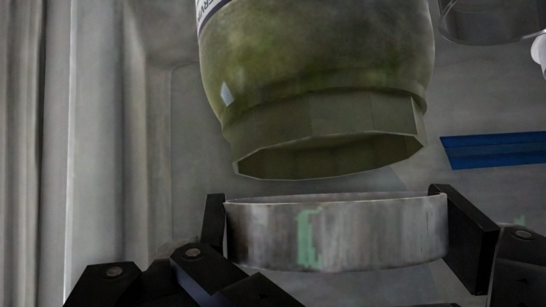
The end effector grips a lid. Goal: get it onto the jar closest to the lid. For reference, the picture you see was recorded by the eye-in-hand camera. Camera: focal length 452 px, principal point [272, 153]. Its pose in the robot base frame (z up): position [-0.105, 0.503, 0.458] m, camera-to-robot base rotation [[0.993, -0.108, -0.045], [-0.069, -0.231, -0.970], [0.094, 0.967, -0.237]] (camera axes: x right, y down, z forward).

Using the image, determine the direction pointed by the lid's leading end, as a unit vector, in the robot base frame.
[0.06, 0.17, -0.98]
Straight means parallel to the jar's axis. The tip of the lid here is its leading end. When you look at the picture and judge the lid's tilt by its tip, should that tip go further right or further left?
The tip should go further left.
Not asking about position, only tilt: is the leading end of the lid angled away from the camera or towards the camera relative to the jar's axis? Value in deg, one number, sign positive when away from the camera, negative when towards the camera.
-10
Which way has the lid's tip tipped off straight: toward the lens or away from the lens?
Toward the lens, by 10°.
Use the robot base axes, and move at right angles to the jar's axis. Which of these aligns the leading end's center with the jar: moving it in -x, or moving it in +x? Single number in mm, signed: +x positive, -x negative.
0.5
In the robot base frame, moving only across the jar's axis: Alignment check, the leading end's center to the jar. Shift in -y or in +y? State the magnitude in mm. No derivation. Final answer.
0.5 mm -y
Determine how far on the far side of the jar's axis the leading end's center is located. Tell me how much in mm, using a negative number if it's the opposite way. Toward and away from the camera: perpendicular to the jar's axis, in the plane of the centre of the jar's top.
-0.5
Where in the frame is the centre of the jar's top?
[327, 161]
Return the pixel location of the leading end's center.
[330, 196]
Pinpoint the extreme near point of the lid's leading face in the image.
[329, 201]
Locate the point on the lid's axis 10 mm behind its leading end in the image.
[331, 225]
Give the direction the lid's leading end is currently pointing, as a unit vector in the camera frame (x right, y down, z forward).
[-0.04, -1.00, 0.06]
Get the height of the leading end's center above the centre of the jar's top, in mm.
12.6
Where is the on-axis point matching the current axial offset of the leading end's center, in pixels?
[331, 196]
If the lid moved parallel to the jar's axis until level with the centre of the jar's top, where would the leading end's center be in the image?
[326, 161]
